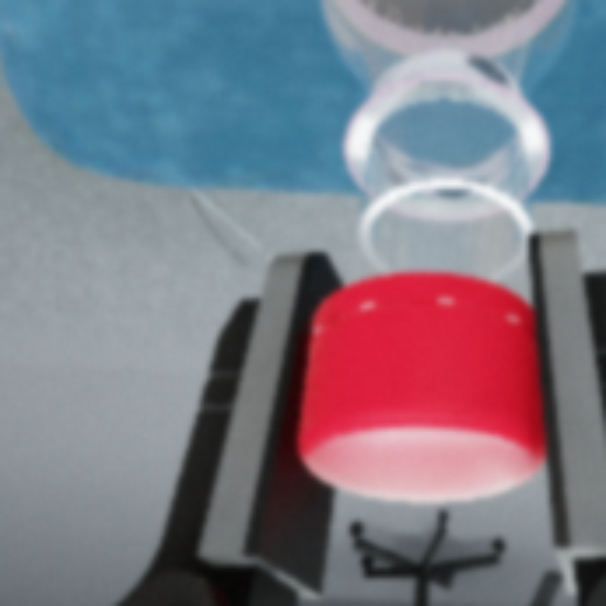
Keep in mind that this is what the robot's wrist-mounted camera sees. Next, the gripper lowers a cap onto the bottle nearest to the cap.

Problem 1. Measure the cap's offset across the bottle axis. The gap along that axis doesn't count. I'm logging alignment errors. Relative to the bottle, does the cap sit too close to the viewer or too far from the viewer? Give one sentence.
It sits too far from the viewer.
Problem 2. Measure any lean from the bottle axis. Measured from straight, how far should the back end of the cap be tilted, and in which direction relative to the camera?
5.7°, toward the camera
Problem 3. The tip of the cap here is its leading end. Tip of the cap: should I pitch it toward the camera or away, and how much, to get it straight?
Away, 5.7°
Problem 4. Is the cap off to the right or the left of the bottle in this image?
The left
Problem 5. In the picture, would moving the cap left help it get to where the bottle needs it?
No
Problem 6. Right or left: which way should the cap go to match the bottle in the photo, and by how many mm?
Right, 2.4 mm
